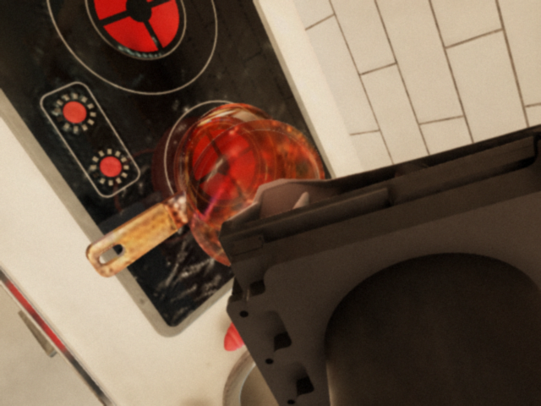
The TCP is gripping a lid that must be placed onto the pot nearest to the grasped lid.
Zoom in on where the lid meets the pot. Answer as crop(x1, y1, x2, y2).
crop(20, 50, 340, 370)
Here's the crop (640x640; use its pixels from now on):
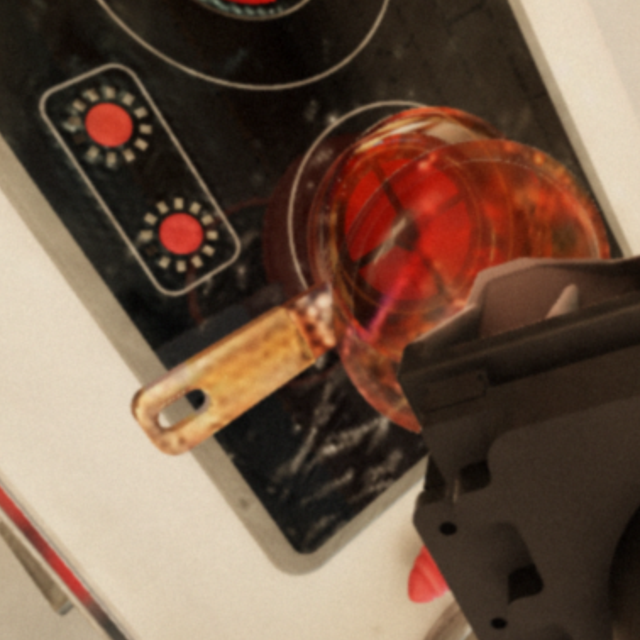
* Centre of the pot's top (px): (446, 240)
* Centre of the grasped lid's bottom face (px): (480, 293)
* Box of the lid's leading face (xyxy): [331, 138, 607, 435]
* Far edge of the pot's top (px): (546, 238)
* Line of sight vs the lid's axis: 30 degrees
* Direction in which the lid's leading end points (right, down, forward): [-0.46, -0.26, 0.85]
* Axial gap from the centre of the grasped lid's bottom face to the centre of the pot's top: 48.8 mm
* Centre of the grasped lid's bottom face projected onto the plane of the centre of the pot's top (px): (397, 292)
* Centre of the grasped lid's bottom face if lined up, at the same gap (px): (533, 232)
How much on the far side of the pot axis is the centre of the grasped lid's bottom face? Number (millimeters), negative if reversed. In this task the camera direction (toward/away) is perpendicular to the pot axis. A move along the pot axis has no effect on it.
-18.9
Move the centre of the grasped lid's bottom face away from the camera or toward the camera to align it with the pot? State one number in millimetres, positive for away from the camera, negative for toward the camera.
18.9
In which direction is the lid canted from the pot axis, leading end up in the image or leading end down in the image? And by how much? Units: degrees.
Up, 13 degrees
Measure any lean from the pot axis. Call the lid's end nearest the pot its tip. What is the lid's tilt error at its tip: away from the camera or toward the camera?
The tip is off by 7° away from the camera.
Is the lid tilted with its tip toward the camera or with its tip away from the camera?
It's tilted 7° with its tip away from the camera.
